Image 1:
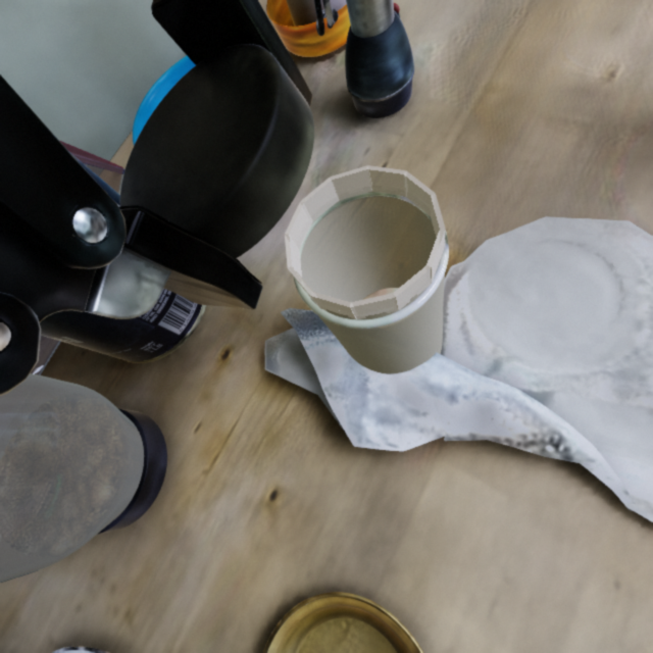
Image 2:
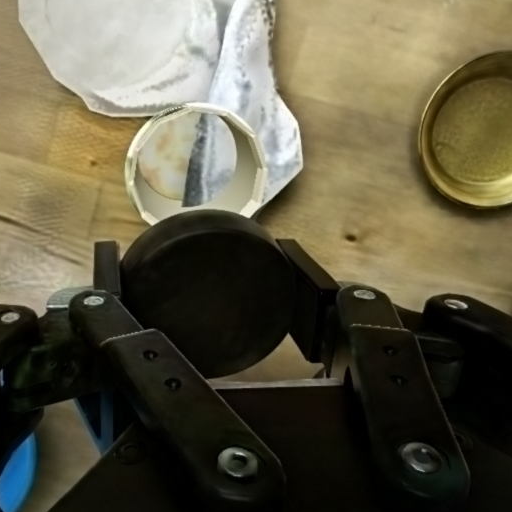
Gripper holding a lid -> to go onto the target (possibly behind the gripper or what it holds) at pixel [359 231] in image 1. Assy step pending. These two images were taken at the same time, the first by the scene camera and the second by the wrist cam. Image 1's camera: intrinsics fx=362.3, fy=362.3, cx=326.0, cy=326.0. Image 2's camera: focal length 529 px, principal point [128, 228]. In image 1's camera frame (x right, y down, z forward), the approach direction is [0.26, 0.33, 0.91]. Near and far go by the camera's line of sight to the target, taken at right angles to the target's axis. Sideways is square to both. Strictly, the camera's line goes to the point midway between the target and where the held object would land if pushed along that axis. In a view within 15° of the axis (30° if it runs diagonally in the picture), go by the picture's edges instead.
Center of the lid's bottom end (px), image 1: [231, 176]
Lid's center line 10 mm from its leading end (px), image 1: [199, 149]
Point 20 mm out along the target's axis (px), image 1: [343, 182]
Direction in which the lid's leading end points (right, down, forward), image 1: [0.50, 0.26, 0.82]
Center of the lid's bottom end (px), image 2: [200, 285]
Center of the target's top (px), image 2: [198, 177]
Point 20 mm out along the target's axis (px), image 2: [204, 185]
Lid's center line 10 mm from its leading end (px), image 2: [207, 304]
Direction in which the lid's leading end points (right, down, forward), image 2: [-0.07, -0.44, 0.90]
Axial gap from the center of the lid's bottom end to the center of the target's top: 20.6 mm
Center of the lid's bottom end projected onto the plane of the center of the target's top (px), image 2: [194, 266]
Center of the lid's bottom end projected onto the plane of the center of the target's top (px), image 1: [265, 223]

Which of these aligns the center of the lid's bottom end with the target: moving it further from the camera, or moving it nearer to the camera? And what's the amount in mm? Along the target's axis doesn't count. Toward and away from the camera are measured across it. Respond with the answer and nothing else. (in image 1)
Nearer, 19.1 mm

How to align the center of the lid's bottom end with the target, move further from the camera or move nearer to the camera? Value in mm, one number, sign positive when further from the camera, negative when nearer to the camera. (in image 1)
-19.1

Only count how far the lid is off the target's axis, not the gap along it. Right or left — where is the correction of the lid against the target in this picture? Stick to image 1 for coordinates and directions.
Right

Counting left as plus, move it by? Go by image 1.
-22.9 mm

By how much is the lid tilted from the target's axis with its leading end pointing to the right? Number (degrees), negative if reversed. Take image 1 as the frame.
14

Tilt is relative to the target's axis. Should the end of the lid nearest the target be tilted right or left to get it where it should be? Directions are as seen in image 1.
left
